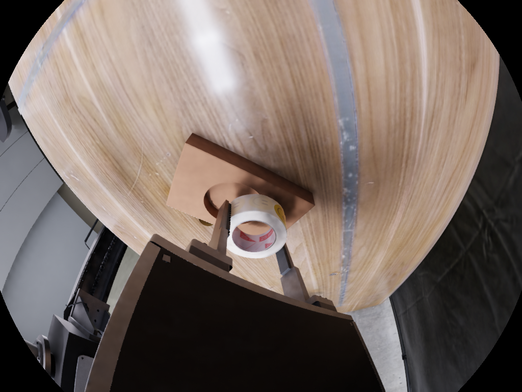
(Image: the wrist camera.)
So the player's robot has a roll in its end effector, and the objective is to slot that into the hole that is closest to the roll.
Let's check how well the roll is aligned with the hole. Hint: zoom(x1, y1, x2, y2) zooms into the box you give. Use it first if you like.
zoom(160, 90, 350, 280)
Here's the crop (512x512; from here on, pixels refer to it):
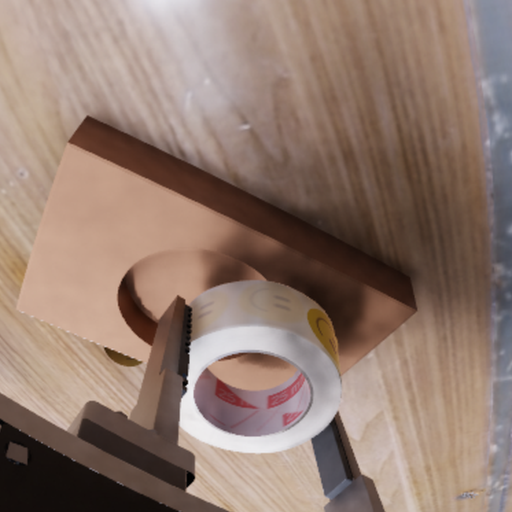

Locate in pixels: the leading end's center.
(255, 347)

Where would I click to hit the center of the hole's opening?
(197, 311)

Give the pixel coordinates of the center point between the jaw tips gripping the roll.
(250, 358)

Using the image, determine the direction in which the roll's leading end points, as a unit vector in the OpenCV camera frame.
[0.01, -0.53, 0.85]

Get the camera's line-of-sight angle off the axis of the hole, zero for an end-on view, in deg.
48

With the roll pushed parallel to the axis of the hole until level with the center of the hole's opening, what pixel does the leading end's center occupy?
(257, 318)

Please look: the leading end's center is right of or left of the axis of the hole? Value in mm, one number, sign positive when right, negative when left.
25.8

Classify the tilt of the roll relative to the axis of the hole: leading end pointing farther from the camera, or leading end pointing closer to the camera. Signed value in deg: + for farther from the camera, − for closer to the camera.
12
